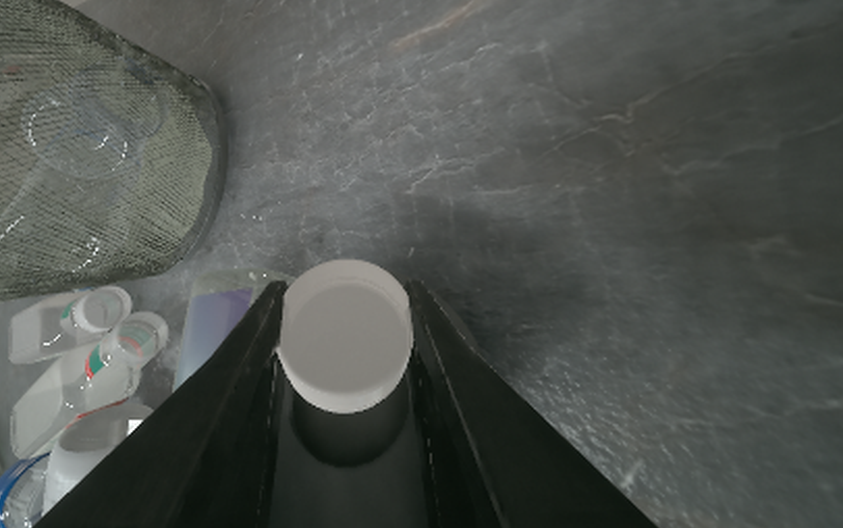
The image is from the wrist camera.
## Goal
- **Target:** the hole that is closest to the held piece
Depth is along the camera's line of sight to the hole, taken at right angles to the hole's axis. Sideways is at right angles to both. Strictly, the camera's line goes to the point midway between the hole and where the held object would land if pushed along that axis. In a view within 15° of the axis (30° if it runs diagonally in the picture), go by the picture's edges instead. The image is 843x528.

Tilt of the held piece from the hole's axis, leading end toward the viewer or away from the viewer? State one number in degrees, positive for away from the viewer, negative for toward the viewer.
+2

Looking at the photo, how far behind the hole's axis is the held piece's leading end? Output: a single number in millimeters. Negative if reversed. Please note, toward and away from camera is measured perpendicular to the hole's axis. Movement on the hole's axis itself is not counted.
+6.7

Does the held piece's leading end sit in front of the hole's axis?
no

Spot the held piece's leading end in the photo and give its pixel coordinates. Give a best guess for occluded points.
(346, 338)

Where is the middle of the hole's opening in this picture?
(348, 387)

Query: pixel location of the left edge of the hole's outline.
(287, 414)

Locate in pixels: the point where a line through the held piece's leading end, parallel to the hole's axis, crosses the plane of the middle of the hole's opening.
(353, 363)

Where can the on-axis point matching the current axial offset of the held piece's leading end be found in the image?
(339, 365)
